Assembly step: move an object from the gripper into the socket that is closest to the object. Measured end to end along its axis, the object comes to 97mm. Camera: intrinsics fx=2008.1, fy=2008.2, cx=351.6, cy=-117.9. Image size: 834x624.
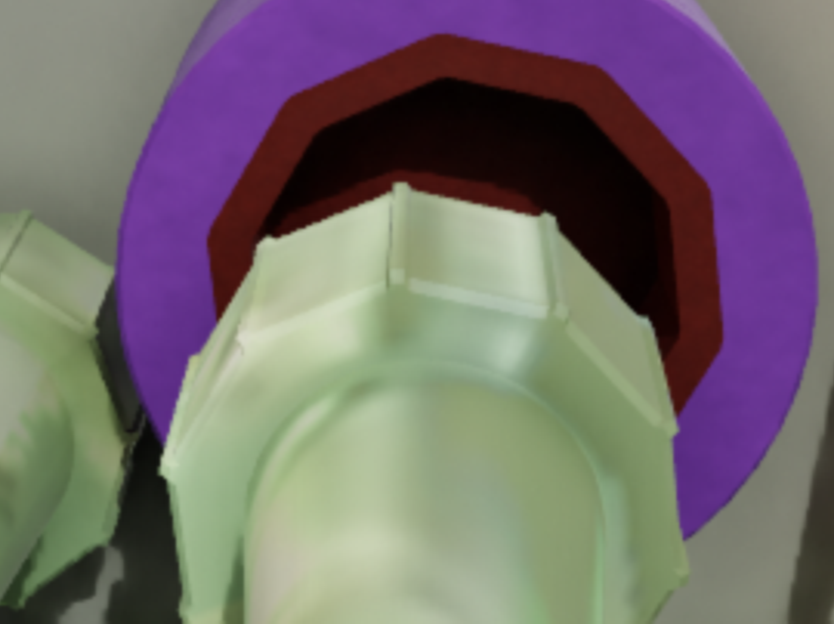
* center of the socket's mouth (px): (465, 289)
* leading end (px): (425, 408)
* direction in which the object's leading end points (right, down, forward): [0.04, -0.20, 0.98]
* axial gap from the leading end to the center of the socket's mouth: 18.6 mm
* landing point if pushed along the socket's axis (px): (422, 308)
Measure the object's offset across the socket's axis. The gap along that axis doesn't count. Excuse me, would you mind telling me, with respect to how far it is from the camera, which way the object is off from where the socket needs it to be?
Too far from the camera
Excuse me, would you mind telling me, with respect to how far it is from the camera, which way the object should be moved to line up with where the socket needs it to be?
Nearer the camera
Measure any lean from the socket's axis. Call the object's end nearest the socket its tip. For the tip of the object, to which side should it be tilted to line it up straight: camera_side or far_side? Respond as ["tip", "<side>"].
["tip", "far_side"]
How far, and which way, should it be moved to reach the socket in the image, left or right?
3.3 mm right
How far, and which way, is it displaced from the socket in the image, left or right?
3.3 mm left
